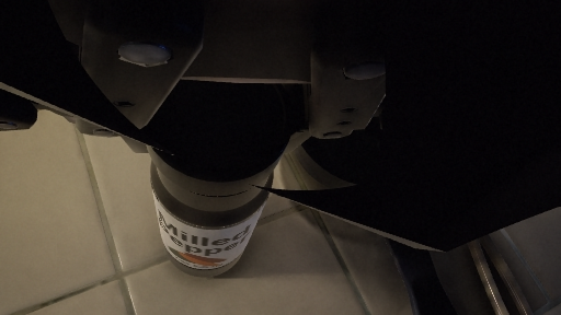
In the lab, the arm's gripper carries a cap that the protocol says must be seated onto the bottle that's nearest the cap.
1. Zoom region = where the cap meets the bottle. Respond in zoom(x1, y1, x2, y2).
zoom(150, 60, 380, 290)
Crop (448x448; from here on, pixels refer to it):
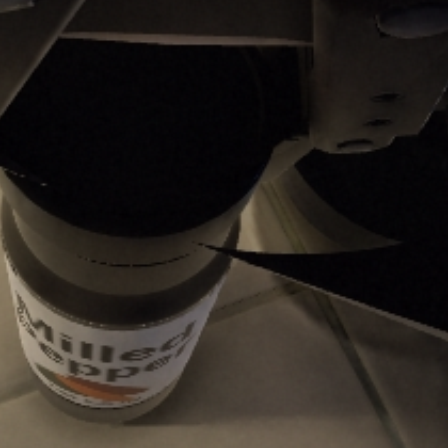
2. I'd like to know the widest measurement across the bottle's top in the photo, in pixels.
242
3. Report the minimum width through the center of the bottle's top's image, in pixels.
206
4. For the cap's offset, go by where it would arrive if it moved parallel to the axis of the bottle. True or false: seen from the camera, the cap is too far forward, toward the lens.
False
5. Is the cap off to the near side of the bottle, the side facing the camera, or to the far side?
far
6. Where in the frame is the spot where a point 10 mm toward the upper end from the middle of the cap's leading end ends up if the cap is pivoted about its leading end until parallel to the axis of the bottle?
[134, 104]
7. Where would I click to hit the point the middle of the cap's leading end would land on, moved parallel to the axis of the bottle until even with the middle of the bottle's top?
[129, 143]
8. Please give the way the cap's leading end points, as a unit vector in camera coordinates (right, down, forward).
[-0.20, 0.40, 0.89]
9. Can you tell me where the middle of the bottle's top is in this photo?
[130, 156]
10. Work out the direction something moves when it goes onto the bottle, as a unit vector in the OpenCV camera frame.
[-0.20, 0.47, 0.86]
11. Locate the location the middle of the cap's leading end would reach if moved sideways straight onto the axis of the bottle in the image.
[131, 151]
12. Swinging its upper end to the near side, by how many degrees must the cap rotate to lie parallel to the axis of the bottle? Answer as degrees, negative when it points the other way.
-4
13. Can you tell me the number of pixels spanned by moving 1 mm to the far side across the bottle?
5.2
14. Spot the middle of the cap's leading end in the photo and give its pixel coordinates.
[130, 138]
